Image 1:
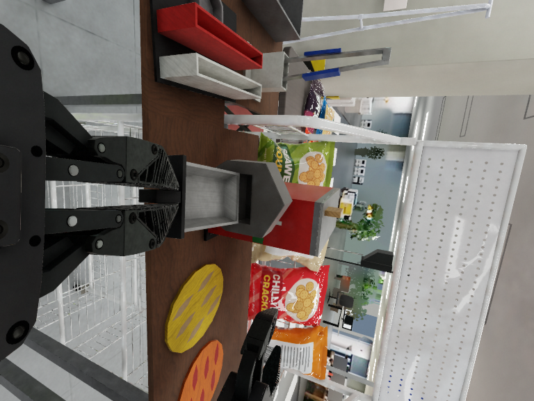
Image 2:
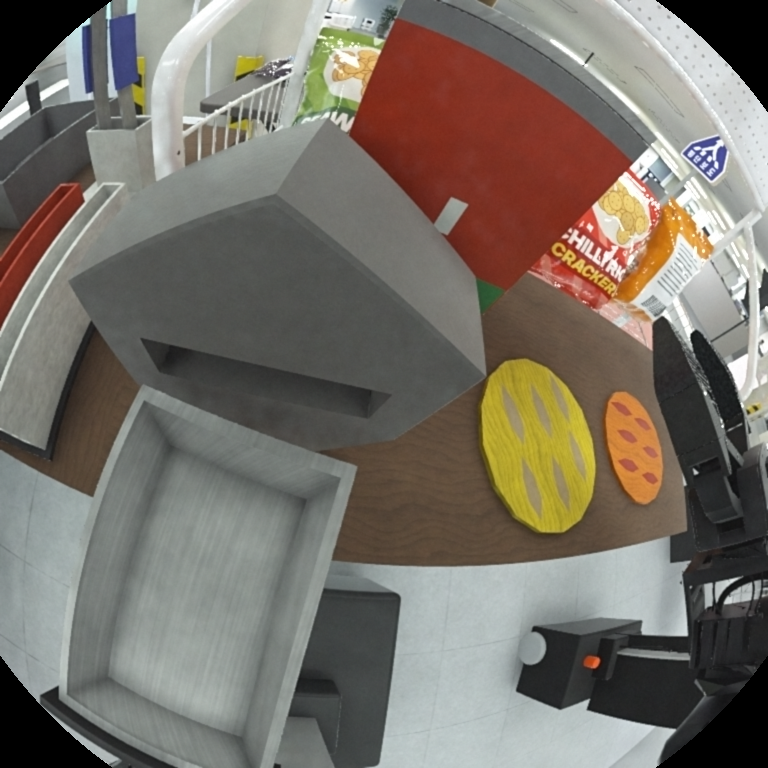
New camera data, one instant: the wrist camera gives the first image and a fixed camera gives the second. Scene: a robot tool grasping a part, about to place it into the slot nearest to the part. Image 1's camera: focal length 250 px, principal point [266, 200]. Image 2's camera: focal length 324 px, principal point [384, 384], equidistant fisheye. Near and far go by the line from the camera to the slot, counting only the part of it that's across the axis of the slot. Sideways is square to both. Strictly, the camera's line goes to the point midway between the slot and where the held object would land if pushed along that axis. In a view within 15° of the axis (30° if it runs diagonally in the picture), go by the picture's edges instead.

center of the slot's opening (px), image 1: [244, 199]
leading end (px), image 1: [232, 198]
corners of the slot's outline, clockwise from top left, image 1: [238, 173], [252, 174], [250, 224], [236, 222]
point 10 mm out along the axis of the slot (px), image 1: [240, 200]
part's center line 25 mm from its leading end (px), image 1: [221, 197]
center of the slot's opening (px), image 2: [260, 382]
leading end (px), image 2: [244, 434]
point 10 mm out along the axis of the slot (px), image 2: [251, 420]
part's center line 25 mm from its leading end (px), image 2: [211, 523]
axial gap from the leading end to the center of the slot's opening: 11.3 mm
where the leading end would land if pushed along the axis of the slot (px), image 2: [253, 394]
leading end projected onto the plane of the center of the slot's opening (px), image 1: [237, 196]
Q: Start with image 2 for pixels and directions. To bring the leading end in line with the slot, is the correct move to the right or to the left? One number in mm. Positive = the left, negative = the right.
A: -1.1
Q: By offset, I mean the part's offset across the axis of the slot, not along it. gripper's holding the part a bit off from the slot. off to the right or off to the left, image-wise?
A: to the left
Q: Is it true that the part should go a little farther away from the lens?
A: No
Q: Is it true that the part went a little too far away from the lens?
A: Yes
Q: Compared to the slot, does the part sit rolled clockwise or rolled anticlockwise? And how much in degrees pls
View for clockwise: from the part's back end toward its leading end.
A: 6 degrees anticlockwise
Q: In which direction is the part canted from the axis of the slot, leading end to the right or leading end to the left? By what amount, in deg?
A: 10 degrees right
